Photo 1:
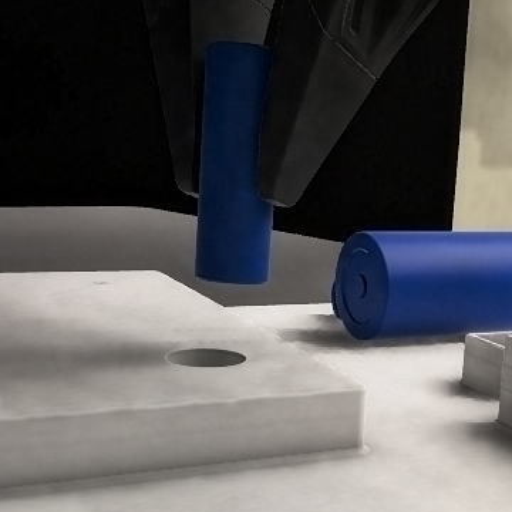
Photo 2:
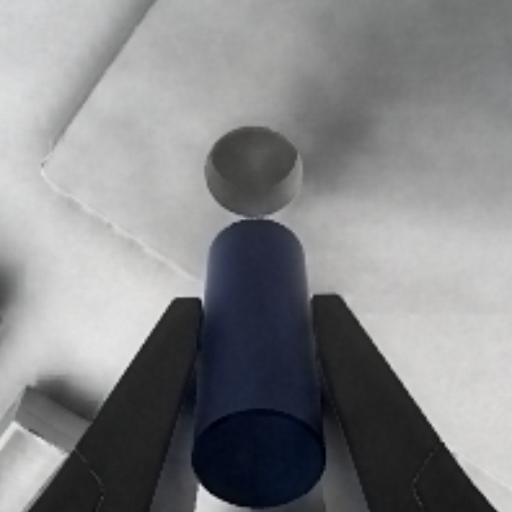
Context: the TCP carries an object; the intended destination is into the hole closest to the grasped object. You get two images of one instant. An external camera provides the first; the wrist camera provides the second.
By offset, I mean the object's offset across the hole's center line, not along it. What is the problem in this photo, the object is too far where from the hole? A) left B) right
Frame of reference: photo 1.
B
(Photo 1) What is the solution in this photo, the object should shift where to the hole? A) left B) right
A
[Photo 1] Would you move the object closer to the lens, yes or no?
Yes
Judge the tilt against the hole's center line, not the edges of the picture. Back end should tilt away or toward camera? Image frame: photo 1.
toward
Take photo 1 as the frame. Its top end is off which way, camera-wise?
Away from the camera.
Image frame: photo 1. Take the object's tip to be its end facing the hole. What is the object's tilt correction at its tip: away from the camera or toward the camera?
The tip needs 4° away from the camera.
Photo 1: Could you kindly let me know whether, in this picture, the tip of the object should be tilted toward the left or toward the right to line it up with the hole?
The tip should be tilted toward the right.
